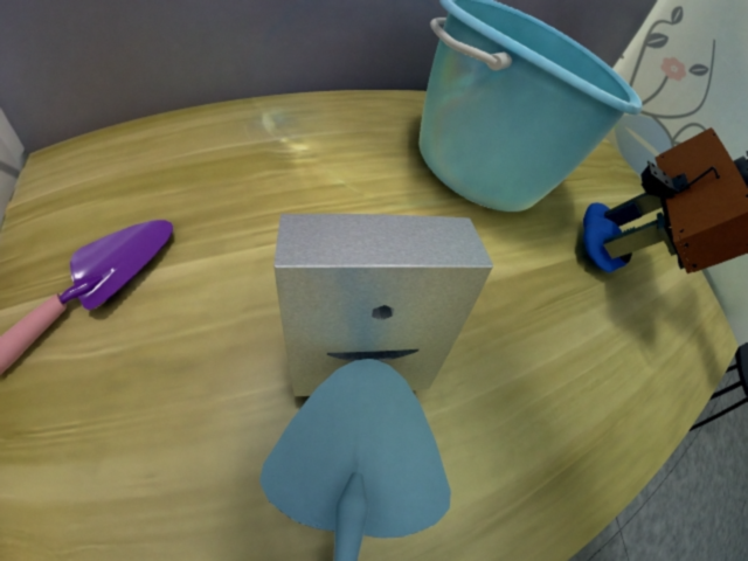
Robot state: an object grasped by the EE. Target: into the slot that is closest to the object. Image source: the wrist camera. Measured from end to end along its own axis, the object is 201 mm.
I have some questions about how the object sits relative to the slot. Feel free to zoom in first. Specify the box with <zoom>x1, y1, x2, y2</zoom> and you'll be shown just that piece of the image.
<zoom>220, 271, 510, 561</zoom>
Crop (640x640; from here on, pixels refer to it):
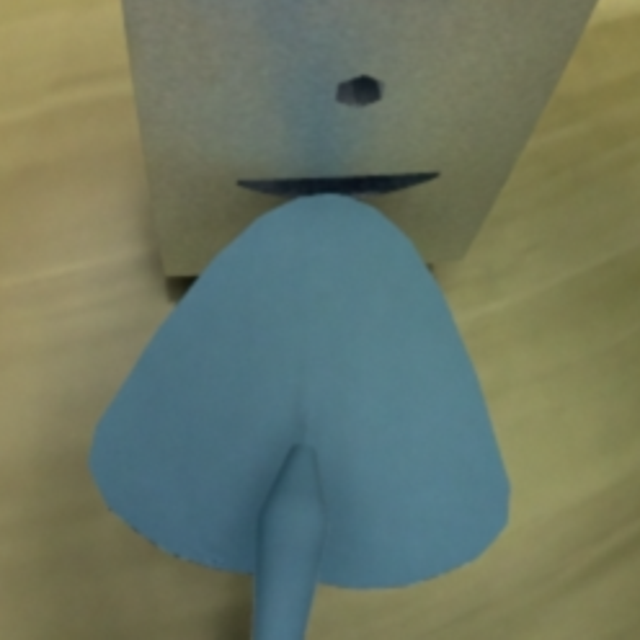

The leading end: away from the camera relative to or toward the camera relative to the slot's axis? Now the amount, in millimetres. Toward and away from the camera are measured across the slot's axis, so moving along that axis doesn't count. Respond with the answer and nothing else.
0.0 mm

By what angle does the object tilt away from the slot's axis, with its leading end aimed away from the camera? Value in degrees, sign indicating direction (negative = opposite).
13

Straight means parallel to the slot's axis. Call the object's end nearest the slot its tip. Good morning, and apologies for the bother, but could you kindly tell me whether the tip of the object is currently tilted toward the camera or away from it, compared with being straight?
Away

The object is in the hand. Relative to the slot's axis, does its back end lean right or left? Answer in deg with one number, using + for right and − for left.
-11

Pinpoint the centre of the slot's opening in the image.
(338, 188)

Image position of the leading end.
(338, 196)

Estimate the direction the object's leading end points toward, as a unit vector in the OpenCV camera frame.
[0.09, -0.57, 0.82]

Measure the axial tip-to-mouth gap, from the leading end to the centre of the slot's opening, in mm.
2.0 mm

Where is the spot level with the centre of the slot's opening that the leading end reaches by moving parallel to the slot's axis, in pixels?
(337, 189)
